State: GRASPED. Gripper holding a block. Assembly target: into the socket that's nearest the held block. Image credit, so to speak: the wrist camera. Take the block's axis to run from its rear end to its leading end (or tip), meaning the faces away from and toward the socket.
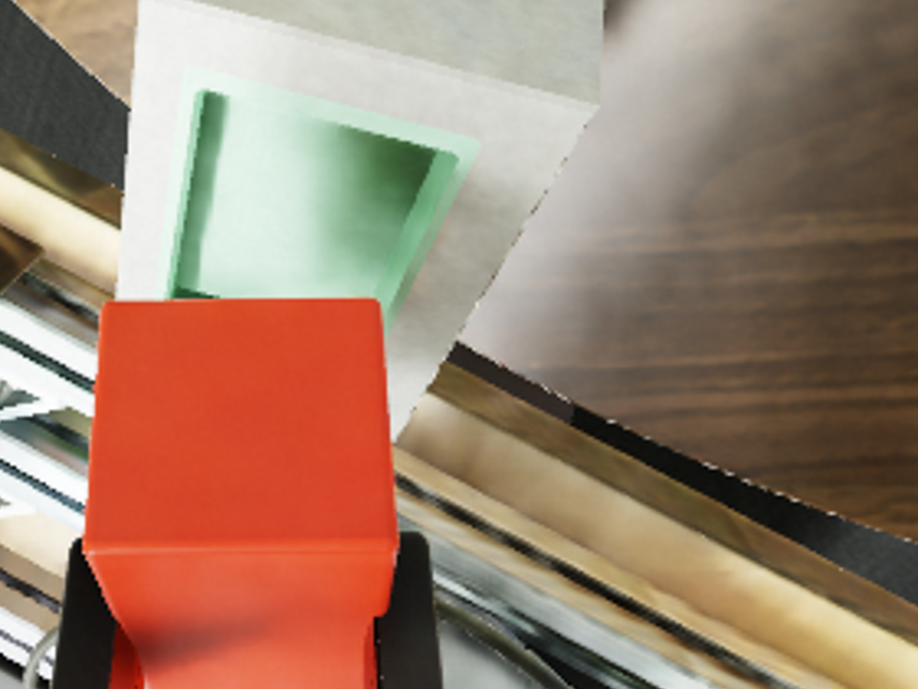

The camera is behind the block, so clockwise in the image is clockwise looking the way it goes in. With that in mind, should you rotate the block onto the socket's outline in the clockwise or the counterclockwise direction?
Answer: Rotate it in the clockwise direction.
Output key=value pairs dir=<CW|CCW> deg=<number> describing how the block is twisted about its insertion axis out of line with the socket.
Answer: dir=CCW deg=11
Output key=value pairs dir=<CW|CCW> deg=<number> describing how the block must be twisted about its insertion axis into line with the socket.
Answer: dir=CW deg=11
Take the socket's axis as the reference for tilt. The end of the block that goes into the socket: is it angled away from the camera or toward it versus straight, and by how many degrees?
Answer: Away from the camera, 2°
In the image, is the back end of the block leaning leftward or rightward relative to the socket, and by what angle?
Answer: Rightward, 10°
